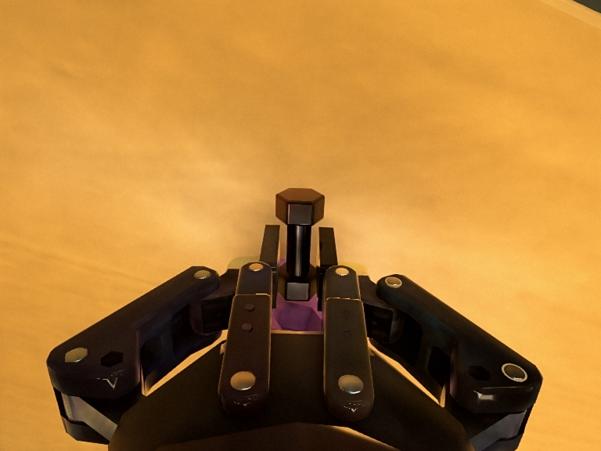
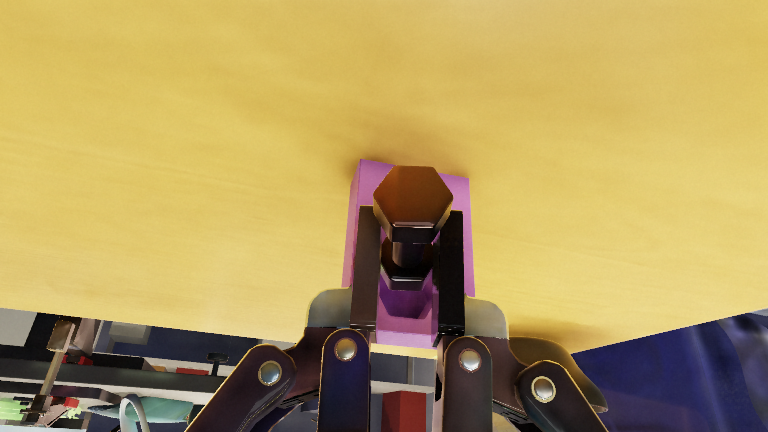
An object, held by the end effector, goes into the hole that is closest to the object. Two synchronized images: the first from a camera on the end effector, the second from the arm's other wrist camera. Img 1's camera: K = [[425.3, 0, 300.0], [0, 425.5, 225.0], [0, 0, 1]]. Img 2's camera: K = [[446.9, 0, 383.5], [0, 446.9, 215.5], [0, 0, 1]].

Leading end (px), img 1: (297, 291)
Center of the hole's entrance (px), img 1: (298, 319)
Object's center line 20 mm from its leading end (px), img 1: (298, 254)
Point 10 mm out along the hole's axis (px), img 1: (304, 303)
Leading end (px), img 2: (405, 267)
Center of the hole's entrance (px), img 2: (407, 285)
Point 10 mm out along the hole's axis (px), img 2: (415, 277)
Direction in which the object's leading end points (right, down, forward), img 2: [0.00, 0.49, 0.87]
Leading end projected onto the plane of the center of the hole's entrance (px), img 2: (395, 279)
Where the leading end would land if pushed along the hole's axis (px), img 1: (289, 314)
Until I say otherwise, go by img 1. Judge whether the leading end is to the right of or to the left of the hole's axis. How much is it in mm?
Left, 5 mm
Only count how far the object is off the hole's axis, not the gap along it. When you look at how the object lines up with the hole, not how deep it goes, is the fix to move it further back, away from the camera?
No
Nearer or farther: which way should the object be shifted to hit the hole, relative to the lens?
Nearer
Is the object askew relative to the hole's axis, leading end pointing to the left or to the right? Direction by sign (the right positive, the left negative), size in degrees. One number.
15
